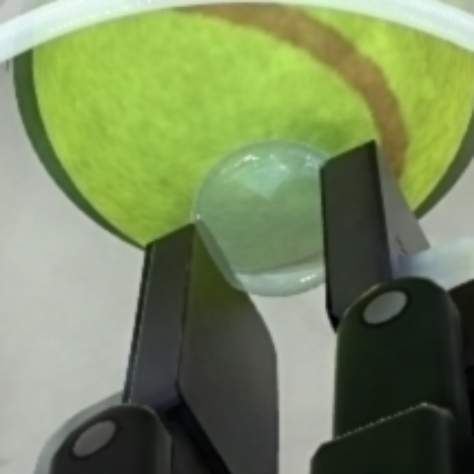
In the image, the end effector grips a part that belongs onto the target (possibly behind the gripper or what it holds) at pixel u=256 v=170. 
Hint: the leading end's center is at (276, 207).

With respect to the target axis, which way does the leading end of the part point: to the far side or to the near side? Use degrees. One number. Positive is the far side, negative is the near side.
7

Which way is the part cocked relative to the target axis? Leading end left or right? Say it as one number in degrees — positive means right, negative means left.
1

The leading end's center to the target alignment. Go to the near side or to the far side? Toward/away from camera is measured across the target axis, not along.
Near side

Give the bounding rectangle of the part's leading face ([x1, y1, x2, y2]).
[196, 134, 355, 278]

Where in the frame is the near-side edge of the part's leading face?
(277, 133)

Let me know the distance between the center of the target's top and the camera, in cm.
20.7 cm

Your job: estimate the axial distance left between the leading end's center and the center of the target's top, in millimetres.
6

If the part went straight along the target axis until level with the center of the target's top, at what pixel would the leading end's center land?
(276, 182)

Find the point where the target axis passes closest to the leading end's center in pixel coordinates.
(255, 196)

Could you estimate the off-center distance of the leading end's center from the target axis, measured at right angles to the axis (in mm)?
3

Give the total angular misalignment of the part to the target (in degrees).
7
